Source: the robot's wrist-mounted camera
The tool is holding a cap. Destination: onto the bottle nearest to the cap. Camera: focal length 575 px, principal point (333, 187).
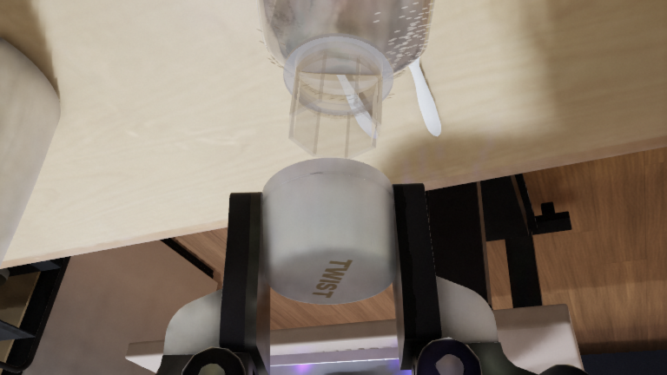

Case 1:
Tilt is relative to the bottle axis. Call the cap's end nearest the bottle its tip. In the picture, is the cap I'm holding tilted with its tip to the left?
Yes
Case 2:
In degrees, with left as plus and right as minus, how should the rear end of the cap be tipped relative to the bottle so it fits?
+6°
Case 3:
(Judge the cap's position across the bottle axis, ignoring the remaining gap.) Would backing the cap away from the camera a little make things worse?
No
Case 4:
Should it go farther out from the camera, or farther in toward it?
Farther out from the camera, 5.3 mm.
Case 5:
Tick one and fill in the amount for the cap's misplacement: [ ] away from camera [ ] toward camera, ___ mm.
Toward camera, 5.3 mm
